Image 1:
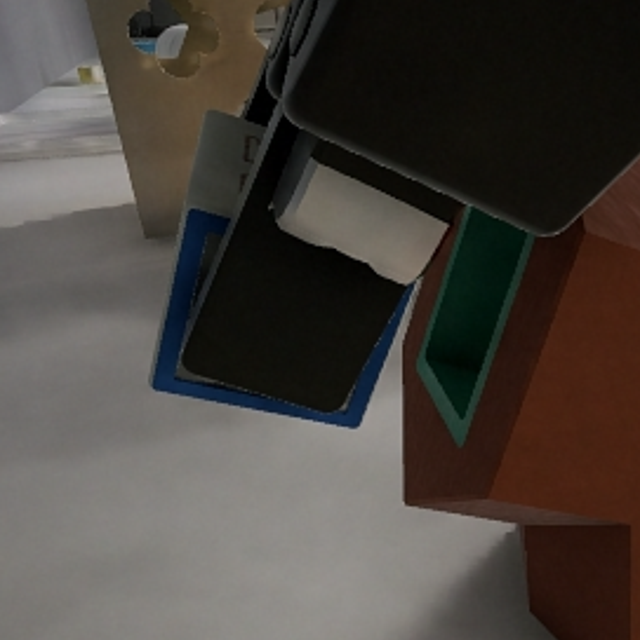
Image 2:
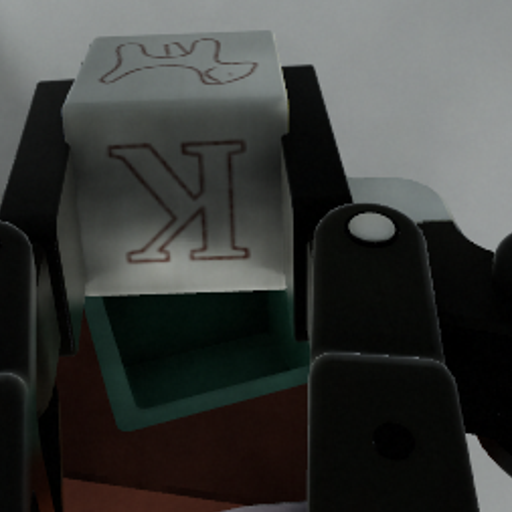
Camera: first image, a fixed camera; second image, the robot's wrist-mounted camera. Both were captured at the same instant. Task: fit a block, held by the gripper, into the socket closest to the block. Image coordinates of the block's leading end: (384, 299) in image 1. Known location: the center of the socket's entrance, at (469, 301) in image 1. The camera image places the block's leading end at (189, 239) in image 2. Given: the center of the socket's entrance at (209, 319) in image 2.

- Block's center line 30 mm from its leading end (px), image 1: (177, 245)
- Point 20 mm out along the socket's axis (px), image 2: (203, 212)
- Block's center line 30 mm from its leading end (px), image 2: (178, 63)
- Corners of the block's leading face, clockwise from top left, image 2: (107, 196), (278, 189), (292, 293), (80, 300)
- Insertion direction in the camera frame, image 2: [0.04, 0.94, 0.33]
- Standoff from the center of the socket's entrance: 14 mm
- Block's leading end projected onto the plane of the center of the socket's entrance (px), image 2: (194, 311)
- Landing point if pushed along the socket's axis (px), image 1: (466, 321)
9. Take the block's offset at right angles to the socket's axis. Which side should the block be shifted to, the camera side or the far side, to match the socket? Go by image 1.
The far side, 1 mm.
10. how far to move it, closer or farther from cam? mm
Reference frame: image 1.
farther, 1 mm
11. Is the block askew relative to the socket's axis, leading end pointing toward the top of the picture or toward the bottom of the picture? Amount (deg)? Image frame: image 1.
0 degrees
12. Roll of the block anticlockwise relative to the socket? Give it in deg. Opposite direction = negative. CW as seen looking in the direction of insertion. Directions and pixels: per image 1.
-18
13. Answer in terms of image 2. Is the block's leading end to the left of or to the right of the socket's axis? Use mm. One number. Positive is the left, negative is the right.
2
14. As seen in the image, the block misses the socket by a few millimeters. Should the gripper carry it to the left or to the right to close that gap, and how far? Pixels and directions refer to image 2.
To the right, 2 mm
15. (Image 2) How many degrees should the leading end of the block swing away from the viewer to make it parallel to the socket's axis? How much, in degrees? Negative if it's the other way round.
1
